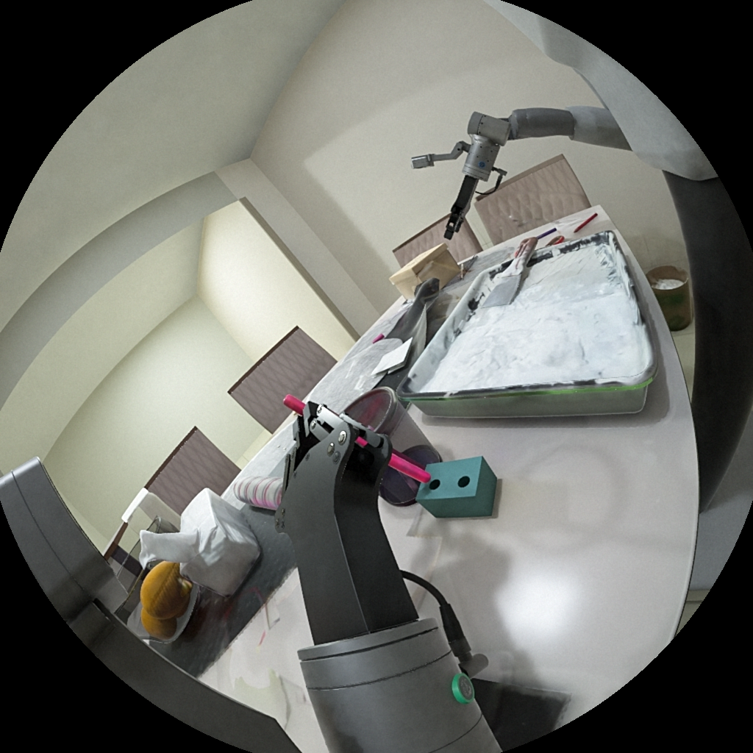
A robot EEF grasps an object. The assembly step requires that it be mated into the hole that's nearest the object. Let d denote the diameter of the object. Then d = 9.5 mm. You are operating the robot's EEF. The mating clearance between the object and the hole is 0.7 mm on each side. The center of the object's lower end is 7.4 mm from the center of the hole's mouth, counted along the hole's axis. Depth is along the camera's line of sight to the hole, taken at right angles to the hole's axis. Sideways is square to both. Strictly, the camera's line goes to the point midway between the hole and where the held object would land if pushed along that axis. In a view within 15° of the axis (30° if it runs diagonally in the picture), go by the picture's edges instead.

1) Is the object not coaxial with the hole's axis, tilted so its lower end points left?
no
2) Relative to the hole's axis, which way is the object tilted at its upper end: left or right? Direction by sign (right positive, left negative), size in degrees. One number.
-16
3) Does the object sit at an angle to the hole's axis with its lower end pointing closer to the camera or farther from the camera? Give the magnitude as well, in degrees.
closer, 8°
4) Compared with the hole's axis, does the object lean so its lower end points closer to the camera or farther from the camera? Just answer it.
closer
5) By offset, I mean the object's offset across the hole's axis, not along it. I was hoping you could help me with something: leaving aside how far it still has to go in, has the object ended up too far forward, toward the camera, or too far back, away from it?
back
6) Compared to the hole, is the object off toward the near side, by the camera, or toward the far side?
Toward the far side, 3 mm.
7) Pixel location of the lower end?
(428, 478)
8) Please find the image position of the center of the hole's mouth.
(434, 484)
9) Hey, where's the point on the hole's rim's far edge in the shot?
(431, 481)
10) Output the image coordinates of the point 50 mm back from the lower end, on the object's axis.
(379, 453)
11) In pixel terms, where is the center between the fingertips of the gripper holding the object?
(309, 410)
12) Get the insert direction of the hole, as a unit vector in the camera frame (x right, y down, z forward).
[0.60, 0.73, 0.34]
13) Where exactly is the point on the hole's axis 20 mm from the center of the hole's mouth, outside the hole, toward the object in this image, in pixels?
(422, 472)
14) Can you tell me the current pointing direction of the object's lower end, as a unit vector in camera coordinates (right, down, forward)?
[0.82, 0.53, 0.23]
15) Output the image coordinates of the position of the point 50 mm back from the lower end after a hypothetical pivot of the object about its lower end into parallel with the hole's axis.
(394, 443)
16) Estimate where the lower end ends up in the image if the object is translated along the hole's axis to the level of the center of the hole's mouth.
(432, 483)
